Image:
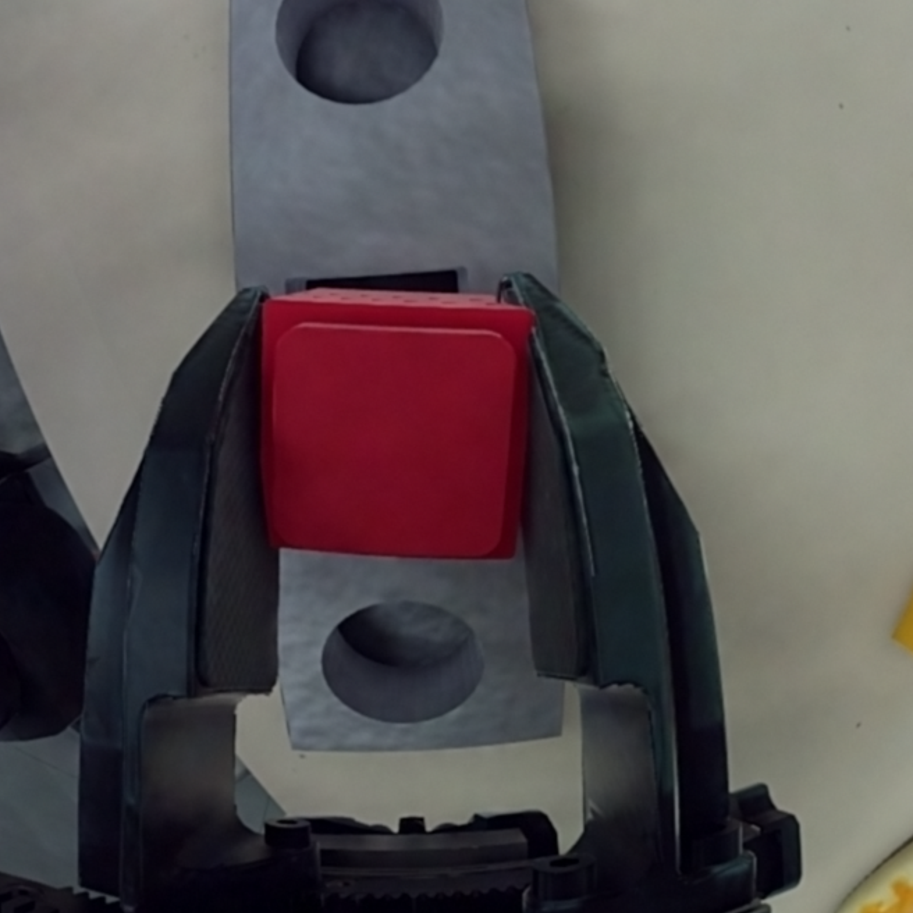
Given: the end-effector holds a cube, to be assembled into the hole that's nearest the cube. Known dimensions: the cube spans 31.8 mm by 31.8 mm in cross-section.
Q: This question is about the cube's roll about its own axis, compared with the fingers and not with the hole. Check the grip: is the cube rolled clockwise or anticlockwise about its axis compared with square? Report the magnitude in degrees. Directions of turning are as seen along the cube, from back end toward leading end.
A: clockwise, 5°

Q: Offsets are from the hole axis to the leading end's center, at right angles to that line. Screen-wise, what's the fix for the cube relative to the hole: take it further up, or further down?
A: Take it further up on the screen.

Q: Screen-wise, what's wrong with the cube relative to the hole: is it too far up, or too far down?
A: It's too far down on the screen.

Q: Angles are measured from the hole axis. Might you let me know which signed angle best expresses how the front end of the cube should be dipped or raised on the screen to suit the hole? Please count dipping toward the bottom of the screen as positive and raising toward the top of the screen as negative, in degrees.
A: +2°

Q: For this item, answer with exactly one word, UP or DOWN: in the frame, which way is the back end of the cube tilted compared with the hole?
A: DOWN

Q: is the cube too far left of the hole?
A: no

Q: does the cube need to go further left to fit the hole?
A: yes

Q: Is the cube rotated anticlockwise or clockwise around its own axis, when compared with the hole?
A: clockwise

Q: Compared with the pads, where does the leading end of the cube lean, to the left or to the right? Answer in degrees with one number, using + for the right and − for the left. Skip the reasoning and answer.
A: 1

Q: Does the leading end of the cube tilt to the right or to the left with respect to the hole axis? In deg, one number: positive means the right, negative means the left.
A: 1
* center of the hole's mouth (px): (380, 364)
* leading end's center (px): (400, 380)
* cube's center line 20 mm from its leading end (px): (397, 405)
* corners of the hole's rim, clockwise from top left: (284, 278), (466, 265), (477, 446), (297, 455)
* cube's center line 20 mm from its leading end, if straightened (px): (398, 401)
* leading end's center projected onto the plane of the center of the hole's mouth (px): (401, 378)
